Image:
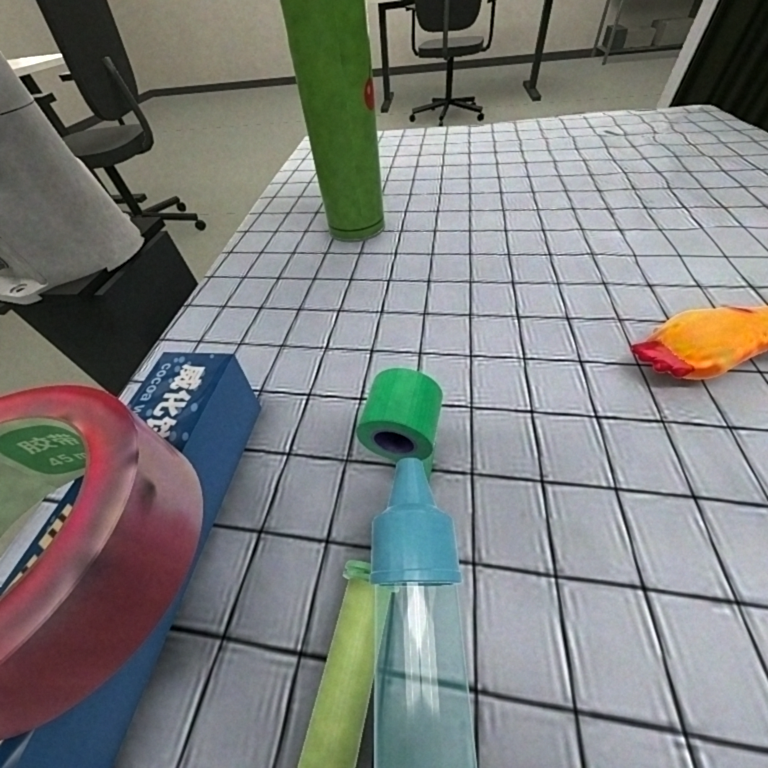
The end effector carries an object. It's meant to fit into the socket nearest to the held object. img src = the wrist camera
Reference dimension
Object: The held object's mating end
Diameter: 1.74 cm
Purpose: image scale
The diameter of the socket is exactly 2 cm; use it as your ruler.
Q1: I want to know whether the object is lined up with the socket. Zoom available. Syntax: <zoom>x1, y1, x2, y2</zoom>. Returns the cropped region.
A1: <zoom>290, 390, 510, 610</zoom>
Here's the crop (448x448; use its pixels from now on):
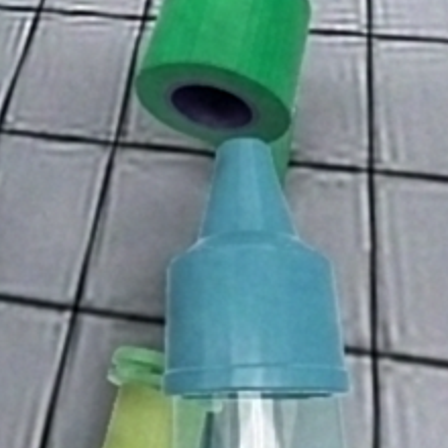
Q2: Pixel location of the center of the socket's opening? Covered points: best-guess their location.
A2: (211, 107)
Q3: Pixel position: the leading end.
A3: (243, 145)
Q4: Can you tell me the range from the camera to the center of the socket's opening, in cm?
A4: 16.7 cm
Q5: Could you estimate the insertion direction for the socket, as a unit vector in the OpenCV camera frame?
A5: [0.25, -0.77, 0.60]
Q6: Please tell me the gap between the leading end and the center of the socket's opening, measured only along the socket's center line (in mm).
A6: 10 mm
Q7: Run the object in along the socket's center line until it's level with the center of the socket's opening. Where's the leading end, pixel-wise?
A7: (251, 106)
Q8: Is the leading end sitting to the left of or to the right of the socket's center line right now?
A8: right
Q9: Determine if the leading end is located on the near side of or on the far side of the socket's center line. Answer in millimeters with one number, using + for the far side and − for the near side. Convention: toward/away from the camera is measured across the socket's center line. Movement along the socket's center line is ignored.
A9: -5
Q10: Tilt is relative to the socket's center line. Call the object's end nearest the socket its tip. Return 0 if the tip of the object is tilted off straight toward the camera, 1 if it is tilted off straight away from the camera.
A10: 0
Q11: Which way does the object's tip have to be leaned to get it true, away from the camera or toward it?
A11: Away
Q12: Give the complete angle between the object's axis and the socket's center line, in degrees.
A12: 15 degrees
